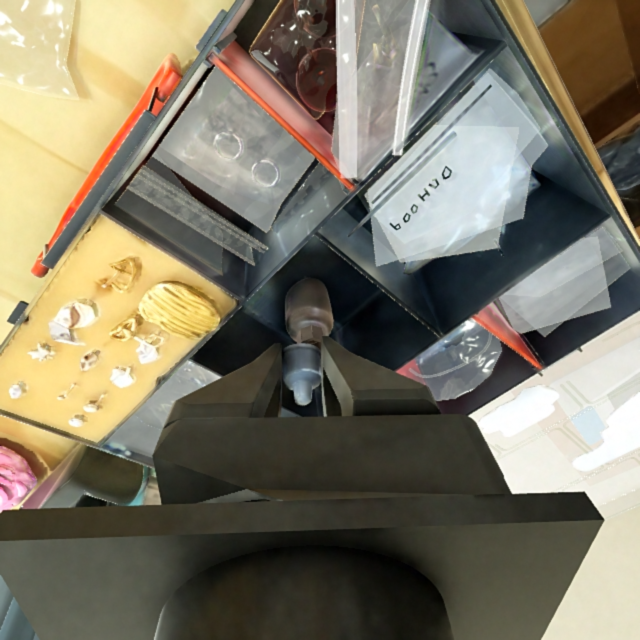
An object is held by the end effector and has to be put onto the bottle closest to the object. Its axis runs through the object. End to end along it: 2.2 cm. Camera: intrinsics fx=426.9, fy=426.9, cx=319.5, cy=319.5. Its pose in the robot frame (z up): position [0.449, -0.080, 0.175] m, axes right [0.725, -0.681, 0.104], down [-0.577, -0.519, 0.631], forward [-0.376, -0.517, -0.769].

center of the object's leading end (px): (300, 354)
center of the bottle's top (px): (312, 349)
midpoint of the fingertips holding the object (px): (301, 353)
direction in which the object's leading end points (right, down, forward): [-0.07, -0.77, 0.63]
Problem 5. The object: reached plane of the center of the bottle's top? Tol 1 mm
no
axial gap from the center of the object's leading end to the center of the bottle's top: 0.006 m
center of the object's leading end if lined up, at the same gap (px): (314, 358)
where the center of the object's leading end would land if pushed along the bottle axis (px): (299, 345)
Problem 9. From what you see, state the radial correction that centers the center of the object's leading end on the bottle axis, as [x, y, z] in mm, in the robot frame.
[2.1, -5.8, 0.0]
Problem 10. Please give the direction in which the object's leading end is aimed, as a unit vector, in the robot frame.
[0.16, 0.12, -0.98]
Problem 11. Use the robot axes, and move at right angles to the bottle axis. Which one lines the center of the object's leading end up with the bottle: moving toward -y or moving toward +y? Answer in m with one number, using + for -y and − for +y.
0.006
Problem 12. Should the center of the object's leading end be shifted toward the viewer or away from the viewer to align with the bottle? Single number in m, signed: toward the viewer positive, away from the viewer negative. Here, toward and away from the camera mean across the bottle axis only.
-0.003
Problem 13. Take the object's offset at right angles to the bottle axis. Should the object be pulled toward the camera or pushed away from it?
pushed
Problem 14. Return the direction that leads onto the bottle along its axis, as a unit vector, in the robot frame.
[0.00, 0.00, -1.00]
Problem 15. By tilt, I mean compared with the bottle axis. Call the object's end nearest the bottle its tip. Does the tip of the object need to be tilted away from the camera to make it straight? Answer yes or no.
yes
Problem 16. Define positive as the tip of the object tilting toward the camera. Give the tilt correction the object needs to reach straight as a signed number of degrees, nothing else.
-11
